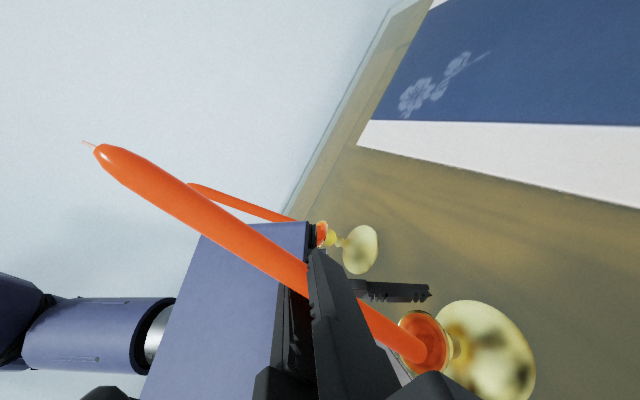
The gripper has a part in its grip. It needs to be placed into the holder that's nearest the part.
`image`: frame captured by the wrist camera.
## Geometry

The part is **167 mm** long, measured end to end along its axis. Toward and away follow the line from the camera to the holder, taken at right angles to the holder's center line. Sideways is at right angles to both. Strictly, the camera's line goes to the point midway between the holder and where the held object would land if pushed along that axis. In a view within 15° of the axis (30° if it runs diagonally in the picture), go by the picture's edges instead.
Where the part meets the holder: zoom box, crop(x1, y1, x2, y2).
crop(340, 260, 480, 400)
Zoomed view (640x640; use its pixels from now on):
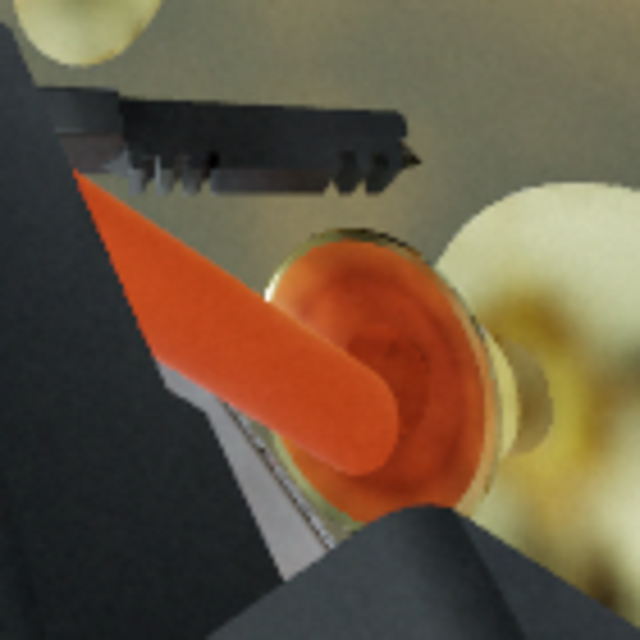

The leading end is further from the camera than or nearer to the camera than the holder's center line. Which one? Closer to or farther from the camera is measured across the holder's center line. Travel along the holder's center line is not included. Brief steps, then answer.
Leading end at (356, 420), holder at (362, 375)
Gap along the axis ≈ 10.6 mm
Pushed straight in, it lands at (408, 424)
Its miss has a component of 40.8 px nearer to the camera
Scale that way ≈ 7.23 px/mm
Offset = 40.8 / 7.23 = 5.6 mm
So: Nearer

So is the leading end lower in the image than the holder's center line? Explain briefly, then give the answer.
Leading end at (356, 420), holder at (362, 375)
Gap along the axis ≈ 10.6 mm
Pushed straight in, it lands at (408, 424)
Its miss has a component of 44.9 px toward the bottom of the picture
Scale that way ≈ 9.4 px/mm
Offset = 44.9 / 9.4 = 4.8 mm
So: Yes

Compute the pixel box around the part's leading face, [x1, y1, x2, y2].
[312, 366, 403, 477]

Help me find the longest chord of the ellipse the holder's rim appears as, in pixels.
287 px

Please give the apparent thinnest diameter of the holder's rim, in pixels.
203 px

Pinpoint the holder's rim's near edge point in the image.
(477, 385)

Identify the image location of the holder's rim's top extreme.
(346, 244)

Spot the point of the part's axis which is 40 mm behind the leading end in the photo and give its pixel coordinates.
(145, 285)

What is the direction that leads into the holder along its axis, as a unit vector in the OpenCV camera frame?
[0.81, 0.36, 0.47]

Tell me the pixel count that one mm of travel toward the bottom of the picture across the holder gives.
9.1

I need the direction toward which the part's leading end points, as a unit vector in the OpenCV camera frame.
[0.71, 0.60, 0.36]

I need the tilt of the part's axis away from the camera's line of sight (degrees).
33 degrees
